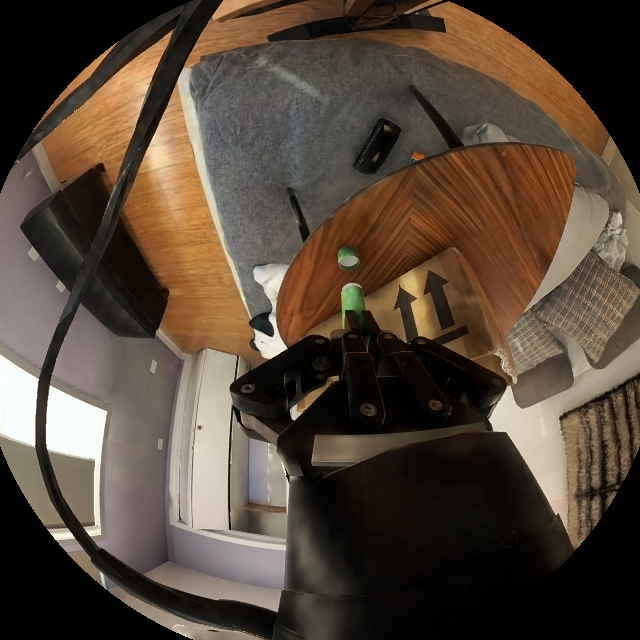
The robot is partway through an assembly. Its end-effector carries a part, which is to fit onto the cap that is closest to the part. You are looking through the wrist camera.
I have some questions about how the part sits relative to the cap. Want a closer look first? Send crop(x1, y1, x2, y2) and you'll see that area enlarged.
crop(290, 230, 390, 330)
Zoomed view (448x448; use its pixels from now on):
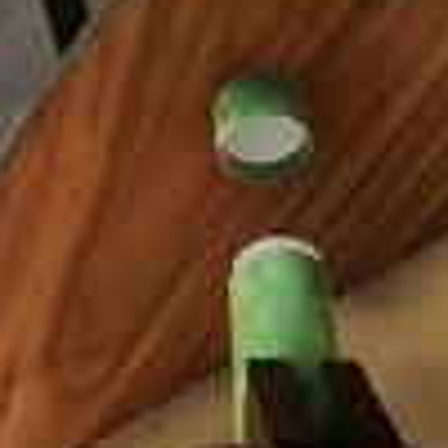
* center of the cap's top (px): (263,133)
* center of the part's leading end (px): (277,262)
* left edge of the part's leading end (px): (233,266)
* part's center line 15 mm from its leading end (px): (283,328)
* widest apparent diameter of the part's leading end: 88 px
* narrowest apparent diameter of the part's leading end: 56 px
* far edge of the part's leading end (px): (280,289)
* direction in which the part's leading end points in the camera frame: [0.00, -0.85, 0.53]
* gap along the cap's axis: 26.5 mm
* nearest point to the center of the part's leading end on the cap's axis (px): (275,235)
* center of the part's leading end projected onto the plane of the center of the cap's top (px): (265,161)
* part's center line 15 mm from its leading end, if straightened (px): (284,327)
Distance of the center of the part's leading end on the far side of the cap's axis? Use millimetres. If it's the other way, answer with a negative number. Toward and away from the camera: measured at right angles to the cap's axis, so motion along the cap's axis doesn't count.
7.5
